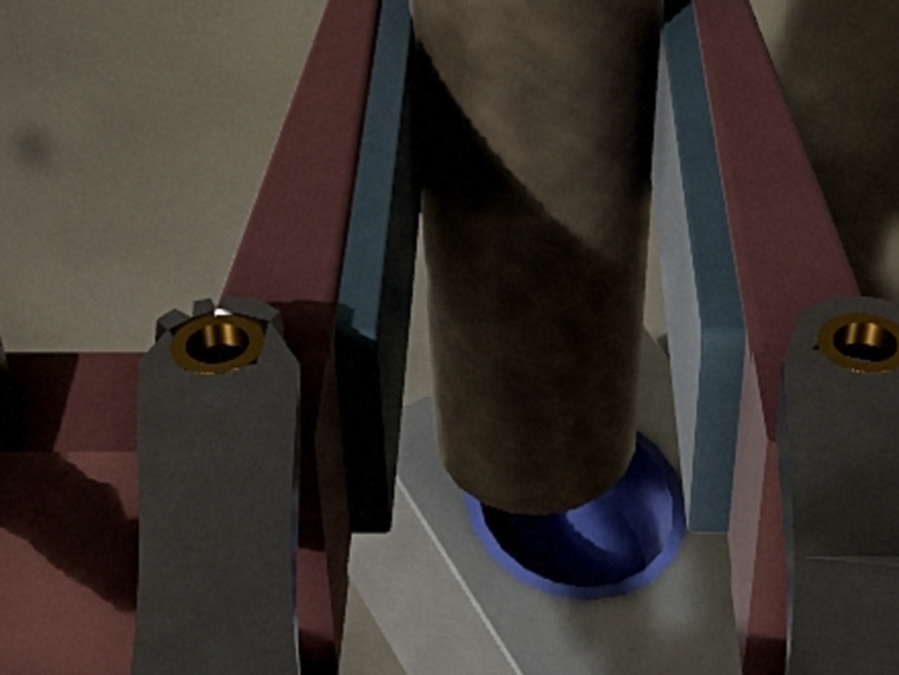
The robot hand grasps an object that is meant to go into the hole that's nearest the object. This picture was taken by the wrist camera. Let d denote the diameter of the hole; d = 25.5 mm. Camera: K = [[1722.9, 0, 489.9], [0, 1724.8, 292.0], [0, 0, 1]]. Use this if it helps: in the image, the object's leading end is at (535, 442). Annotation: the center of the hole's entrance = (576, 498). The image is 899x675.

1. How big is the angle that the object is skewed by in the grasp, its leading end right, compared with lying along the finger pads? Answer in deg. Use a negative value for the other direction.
0
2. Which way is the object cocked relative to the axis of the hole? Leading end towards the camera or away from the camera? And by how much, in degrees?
Towards, 1°
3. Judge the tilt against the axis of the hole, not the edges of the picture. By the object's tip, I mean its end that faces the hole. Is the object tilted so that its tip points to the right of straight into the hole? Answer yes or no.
yes
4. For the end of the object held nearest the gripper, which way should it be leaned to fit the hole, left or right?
right
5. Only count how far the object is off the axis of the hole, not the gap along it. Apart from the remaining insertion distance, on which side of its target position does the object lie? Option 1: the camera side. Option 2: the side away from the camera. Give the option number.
1
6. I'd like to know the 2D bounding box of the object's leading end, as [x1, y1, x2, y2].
[438, 368, 632, 522]
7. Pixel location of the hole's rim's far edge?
(601, 422)
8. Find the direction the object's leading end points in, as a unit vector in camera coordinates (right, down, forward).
[0.02, 0.67, 0.74]
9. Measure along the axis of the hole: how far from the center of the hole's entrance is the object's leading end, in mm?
17.9 mm
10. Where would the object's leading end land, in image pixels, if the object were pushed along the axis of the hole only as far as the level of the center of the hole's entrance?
(511, 519)
